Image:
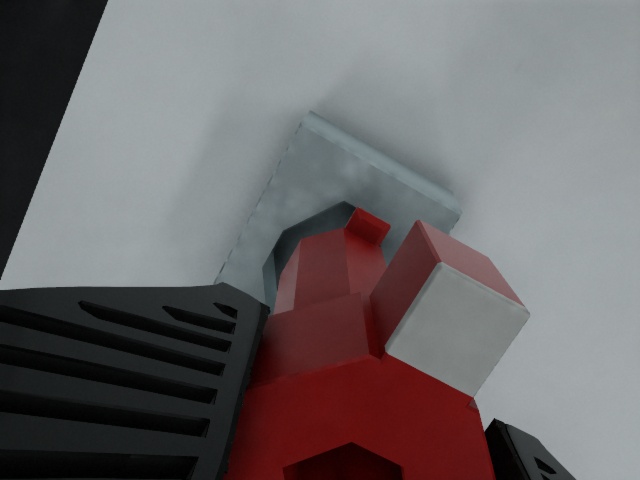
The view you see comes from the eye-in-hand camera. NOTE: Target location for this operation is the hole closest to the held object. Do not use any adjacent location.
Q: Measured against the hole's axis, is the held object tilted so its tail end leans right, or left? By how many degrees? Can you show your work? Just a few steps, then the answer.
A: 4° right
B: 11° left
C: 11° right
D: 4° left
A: Leading end at [336, 275]
50 mm back along its center line: [343, 410]
If it were straight, that would be at [314, 412]
The difference has a component of 28.0 px right
At about 7.94 px/mm, that's 28.0 / 7.94 = 3.5 mm
Its tail end leans asin(3.5 / 50) = 4° that way, so its leading end points left
Answer: A

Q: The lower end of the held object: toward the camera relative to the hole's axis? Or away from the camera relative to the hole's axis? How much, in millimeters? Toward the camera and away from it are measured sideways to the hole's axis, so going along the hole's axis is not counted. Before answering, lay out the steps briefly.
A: Leading end at [336, 275], hole at [321, 276]
Gap along the axis ≈ 4.3 mm
Pushed straight in, it lands at [337, 268]
Its miss has a component of 10.9 px toward the camera
Scale that way ≈ 4.62 px/mm
Offset = 10.9 / 4.62 = 2.4 mm
Answer: Toward, 2.4 mm

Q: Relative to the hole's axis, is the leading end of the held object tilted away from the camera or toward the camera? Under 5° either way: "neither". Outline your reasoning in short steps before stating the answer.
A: If it were straight, the held object would be seen about 20° from end-on
It's seen about 20° from end-on
Its tail end leans 20 - 20 = 0°
Answer: neither
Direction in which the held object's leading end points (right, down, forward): [0.00, -0.29, 0.96]
